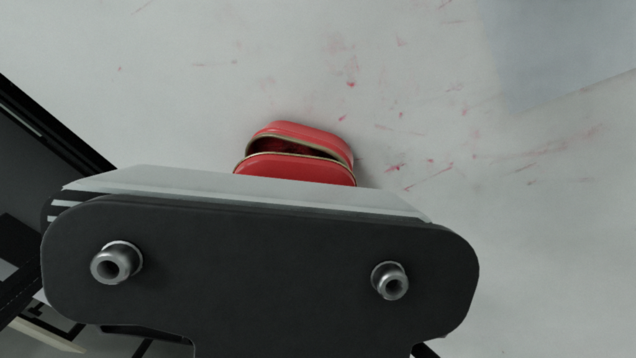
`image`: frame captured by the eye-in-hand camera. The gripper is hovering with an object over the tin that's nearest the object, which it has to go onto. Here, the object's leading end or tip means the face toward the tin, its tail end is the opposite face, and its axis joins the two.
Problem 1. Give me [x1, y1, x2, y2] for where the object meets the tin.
[190, 20, 470, 300]
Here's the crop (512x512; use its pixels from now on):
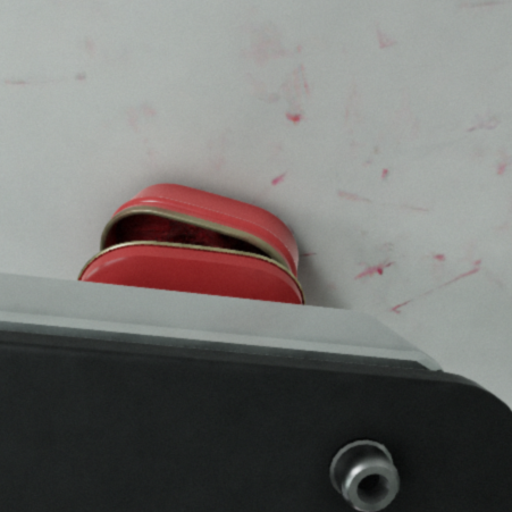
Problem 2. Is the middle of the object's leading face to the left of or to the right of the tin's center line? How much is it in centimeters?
0.57 cm right
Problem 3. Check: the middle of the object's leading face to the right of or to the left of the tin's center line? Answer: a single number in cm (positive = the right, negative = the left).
+0.57
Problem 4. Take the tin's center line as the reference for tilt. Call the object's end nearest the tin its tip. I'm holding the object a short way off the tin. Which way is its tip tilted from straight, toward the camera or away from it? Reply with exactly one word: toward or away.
away
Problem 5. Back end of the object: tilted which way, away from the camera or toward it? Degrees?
Toward the camera, 7°
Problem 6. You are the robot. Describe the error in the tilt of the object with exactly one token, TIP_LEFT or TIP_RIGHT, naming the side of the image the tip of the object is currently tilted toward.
TIP_LEFT
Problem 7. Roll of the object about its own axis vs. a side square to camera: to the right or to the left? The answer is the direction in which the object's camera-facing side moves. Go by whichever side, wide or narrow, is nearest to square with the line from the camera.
Right
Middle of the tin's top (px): (184, 341)
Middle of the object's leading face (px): (183, 376)
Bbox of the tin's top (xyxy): [99, 211, 291, 431]
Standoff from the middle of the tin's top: 1.89 cm
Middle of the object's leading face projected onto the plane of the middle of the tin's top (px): (196, 344)
